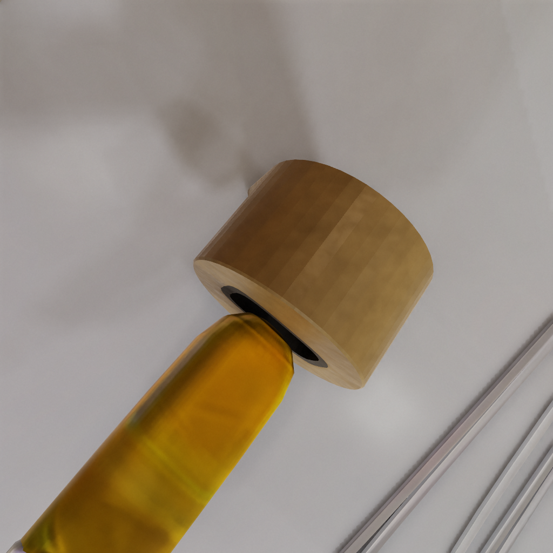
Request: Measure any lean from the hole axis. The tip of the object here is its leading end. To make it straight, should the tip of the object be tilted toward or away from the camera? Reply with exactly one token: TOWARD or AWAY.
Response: TOWARD
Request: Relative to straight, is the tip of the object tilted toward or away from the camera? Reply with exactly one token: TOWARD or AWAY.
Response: AWAY
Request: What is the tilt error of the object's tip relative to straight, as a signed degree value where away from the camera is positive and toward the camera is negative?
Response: +10.2°
